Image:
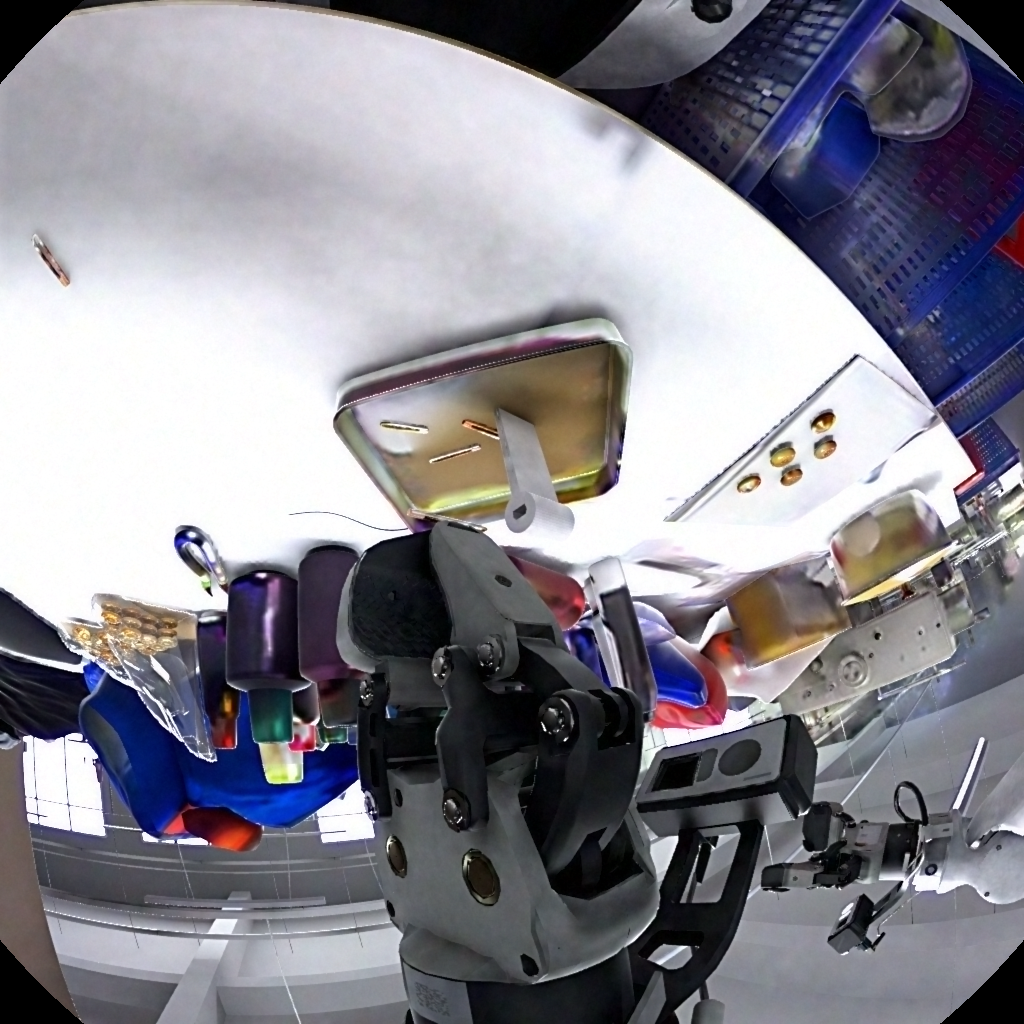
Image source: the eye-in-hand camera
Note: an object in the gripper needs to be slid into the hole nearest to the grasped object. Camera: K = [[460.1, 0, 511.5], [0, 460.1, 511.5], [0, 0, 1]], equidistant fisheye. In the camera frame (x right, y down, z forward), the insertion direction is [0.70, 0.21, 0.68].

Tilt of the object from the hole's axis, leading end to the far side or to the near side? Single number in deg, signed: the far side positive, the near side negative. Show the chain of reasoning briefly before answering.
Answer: If it were straight, the object would be seen about 50° from end-on
It's seen about 55° from end-on
Its back end leans 55 - 50 = 5° to the far side, so its leading end points to the near side
So: -5
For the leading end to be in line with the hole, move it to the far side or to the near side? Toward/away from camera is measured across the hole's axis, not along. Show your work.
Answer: Leading end at [486, 530], hole at [519, 512]
Gap along the axis ≈ 18.5 mm
Pushed straight in, it lands at [524, 539]
Its miss has a component of 12.2 px to the near side
Scale that way ≈ 1.94 px/mm
Offset = 12.2 / 1.94 = 6.3 mm
So: far side
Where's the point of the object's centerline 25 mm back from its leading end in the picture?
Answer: [420, 514]
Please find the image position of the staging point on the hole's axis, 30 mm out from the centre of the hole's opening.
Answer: [455, 493]
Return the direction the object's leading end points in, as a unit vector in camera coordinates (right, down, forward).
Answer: [0.77, 0.21, 0.61]
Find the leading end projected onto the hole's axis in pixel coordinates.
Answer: [482, 500]
